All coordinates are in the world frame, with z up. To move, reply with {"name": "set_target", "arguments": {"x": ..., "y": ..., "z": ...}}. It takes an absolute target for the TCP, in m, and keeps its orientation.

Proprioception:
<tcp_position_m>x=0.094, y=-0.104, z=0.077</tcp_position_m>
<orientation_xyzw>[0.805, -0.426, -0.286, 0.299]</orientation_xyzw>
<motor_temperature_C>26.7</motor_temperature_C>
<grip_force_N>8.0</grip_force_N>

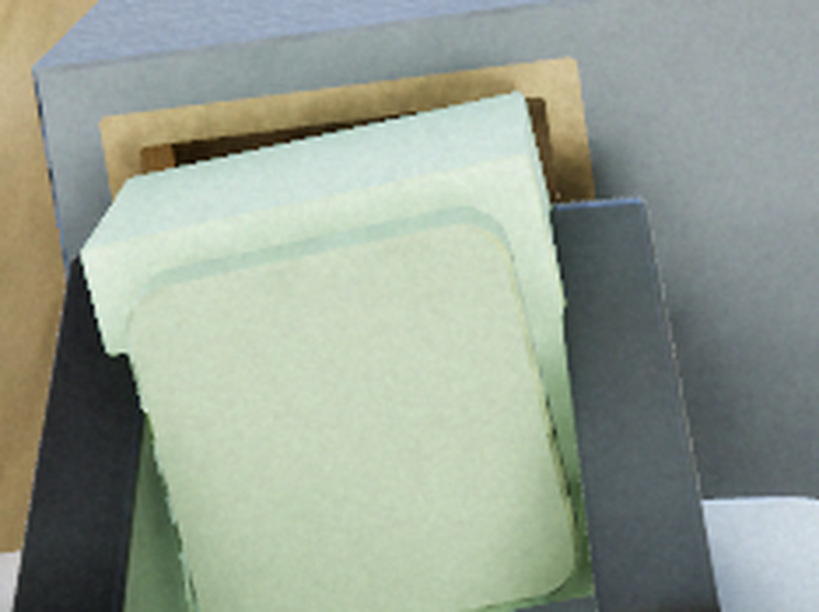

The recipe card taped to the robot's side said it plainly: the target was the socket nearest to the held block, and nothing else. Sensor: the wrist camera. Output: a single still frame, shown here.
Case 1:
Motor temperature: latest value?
26.7 C
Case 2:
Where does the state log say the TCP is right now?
x=0.094, y=-0.104, z=0.077
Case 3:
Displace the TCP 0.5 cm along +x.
{"name": "set_target", "arguments": {"x": 0.099, "y": -0.104, "z": 0.077}}
